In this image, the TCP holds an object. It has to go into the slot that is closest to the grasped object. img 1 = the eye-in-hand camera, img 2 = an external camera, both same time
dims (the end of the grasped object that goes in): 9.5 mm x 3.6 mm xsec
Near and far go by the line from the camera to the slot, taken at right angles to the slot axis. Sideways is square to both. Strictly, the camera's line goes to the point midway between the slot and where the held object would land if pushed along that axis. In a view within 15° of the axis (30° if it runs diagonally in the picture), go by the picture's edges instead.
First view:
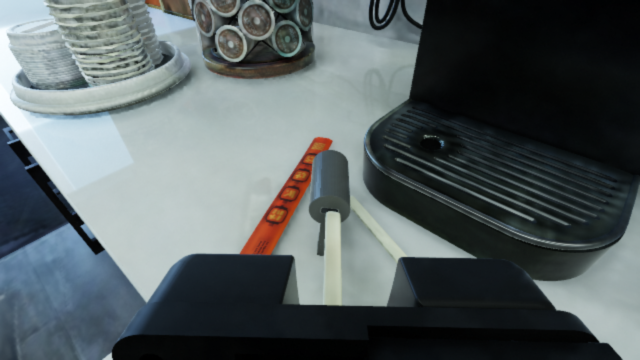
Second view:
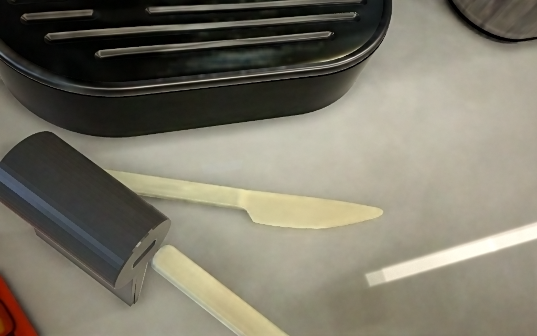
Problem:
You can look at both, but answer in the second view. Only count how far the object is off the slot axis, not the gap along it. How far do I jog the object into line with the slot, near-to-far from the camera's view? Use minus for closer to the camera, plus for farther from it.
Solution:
+1.7 mm
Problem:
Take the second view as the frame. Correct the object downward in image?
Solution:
Yes
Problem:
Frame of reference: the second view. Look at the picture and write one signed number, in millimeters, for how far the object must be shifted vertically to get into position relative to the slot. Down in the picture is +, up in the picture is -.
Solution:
+2.7 mm
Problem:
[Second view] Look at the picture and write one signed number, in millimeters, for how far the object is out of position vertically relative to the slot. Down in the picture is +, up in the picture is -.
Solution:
-2.7 mm
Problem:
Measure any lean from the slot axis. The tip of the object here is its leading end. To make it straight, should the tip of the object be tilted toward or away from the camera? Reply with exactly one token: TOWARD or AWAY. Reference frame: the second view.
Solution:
AWAY
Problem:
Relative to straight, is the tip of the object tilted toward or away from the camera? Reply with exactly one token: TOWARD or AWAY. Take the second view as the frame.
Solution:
TOWARD
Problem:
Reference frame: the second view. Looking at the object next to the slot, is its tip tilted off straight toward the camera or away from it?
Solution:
Its tip is tilted off toward the camera.
